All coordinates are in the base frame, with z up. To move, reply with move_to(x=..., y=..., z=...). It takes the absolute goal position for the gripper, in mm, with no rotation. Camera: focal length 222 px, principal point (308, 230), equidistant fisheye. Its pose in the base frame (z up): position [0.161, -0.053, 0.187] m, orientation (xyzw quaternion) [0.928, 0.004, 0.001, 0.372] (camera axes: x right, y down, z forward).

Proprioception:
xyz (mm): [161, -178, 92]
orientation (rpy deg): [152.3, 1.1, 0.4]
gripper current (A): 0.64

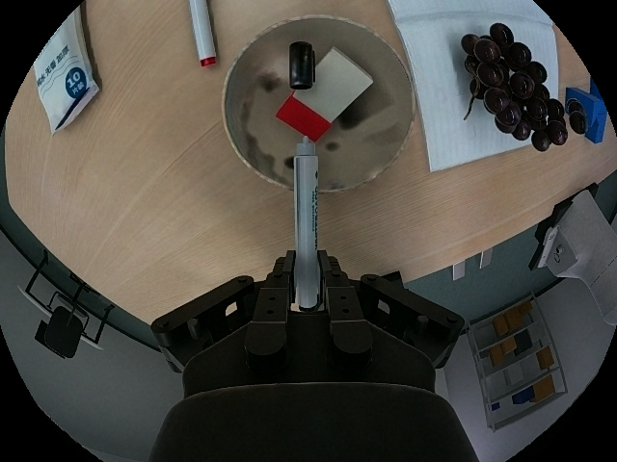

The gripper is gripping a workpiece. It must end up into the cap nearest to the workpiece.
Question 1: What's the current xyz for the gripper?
[161, -178, 92]
